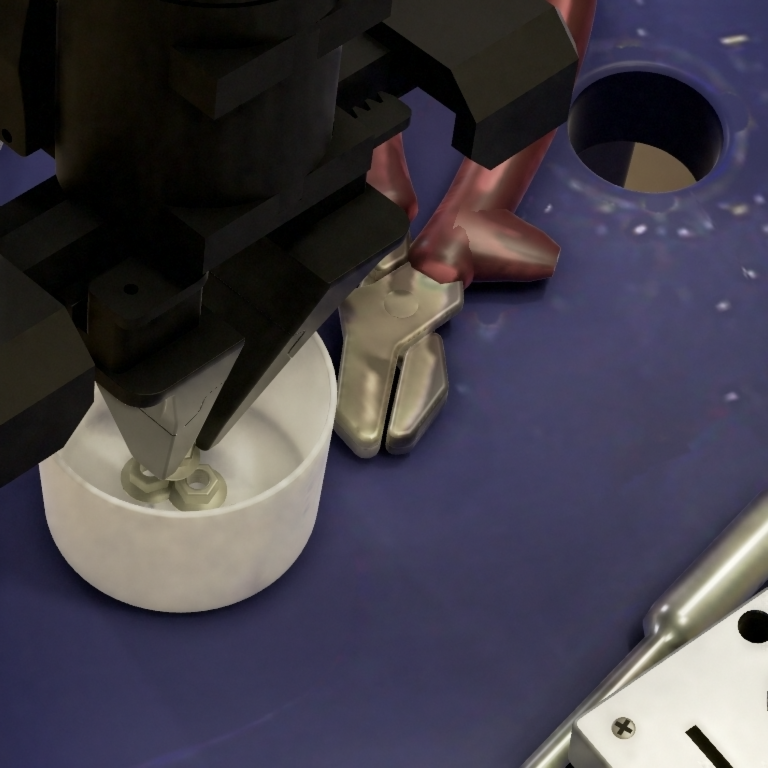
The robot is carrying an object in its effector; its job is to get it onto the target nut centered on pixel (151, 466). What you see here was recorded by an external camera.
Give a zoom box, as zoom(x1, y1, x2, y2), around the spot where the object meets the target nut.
zoom(110, 400, 250, 540)
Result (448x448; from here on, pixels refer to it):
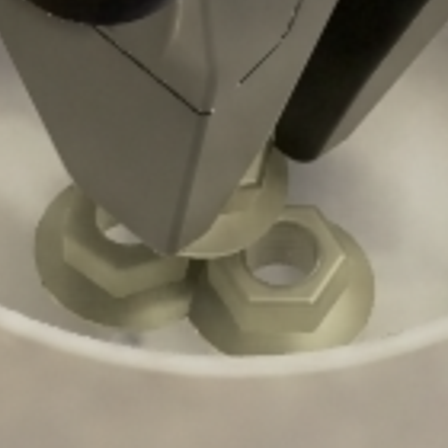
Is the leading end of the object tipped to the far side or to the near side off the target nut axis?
far side
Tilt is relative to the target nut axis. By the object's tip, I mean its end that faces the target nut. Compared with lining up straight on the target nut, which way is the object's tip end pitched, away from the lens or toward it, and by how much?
Away from the lens, 4.5°
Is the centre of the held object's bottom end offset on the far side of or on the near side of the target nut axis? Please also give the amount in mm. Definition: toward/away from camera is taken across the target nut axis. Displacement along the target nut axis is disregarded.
far side, 0.6 mm
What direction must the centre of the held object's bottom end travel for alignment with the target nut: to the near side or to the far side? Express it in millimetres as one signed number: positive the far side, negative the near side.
-0.6
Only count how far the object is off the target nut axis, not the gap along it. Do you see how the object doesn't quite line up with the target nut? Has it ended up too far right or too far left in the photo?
It's ended up too far right.
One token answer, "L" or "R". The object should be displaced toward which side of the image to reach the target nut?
L
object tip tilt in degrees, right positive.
-13.5
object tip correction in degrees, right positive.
13.5
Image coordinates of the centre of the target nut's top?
[131, 211]
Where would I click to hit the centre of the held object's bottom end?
[192, 173]
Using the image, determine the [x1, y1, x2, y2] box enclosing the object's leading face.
[98, 87, 285, 258]
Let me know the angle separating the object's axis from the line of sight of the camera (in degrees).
31.9°
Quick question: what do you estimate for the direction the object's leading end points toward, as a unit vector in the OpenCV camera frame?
[-0.31, 0.49, 0.82]
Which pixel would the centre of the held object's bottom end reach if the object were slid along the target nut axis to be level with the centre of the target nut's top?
[191, 205]
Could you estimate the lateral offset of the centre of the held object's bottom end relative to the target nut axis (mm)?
4.4 mm
